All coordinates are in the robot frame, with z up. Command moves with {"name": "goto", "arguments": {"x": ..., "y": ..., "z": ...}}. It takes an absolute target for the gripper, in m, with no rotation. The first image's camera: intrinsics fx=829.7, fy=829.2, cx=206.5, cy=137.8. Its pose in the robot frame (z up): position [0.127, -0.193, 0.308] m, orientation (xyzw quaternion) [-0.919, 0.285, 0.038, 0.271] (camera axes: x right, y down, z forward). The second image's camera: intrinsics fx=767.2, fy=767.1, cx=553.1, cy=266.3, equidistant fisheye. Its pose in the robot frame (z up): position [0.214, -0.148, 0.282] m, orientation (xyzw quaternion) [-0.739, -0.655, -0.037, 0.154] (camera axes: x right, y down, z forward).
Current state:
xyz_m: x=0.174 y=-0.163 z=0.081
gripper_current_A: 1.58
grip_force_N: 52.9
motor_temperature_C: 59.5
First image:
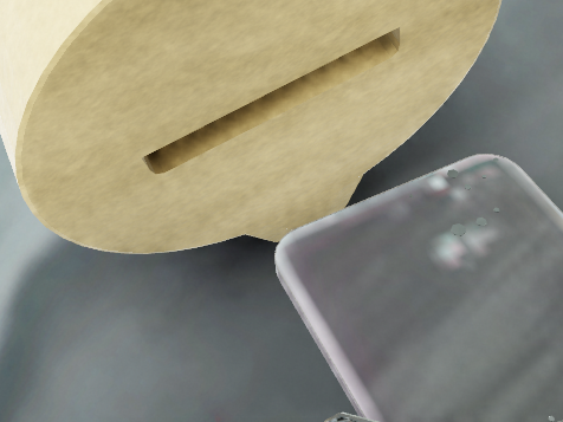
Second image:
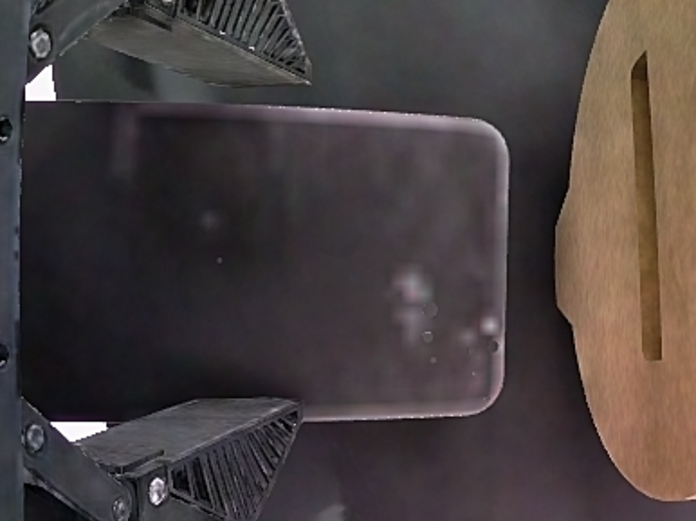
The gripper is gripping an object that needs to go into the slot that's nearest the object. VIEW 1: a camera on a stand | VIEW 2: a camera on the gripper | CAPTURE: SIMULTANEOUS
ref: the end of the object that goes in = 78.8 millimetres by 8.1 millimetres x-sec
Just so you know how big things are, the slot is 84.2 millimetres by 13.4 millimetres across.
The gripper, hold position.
{"name": "goto", "arguments": {"x": 0.174, "y": -0.163, "z": 0.081}}
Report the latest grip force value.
52.9 N
